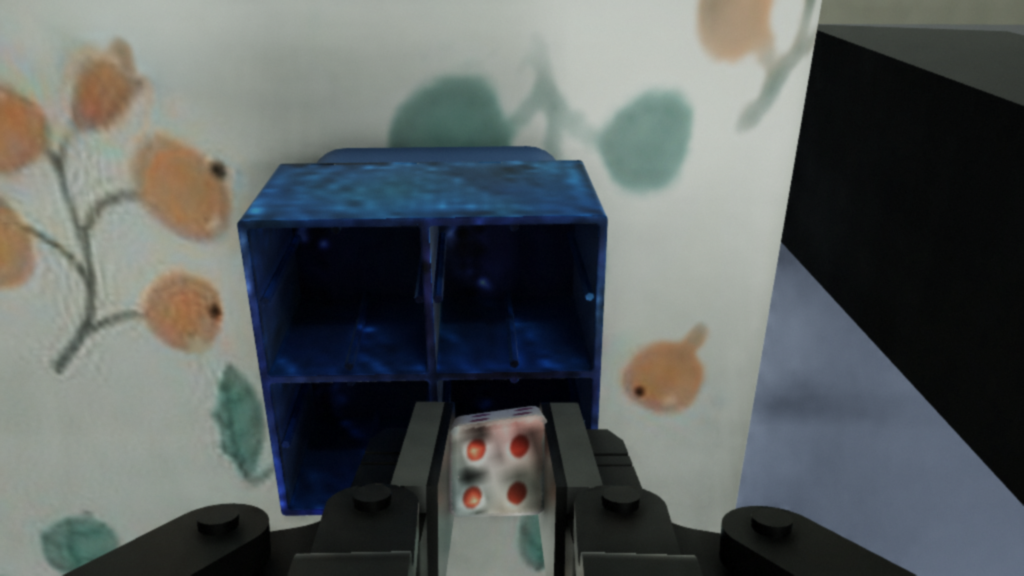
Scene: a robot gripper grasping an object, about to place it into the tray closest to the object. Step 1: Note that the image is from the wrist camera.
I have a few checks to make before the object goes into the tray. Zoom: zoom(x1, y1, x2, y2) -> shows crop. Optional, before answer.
zoom(320, 196, 700, 576)
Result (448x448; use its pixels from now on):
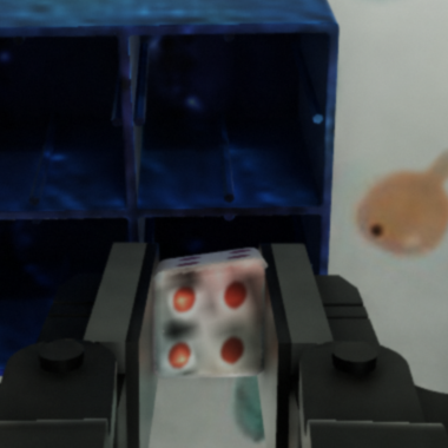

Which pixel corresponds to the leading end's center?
(209, 301)

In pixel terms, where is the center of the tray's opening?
(229, 293)

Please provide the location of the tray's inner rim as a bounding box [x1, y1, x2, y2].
[137, 214, 322, 368]

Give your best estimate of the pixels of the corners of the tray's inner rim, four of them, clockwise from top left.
(137, 217), (322, 214), (315, 364), (142, 368)

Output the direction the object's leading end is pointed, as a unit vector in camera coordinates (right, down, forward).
[-0.02, 0.04, 1.00]

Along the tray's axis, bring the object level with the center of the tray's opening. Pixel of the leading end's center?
(208, 278)

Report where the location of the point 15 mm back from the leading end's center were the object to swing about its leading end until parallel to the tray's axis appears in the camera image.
(212, 363)

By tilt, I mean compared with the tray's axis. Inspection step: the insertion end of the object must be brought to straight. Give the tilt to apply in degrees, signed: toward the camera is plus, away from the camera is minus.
26°

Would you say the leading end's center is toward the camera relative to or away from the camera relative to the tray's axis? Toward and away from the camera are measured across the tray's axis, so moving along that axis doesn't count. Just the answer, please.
toward

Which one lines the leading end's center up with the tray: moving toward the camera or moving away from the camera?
away
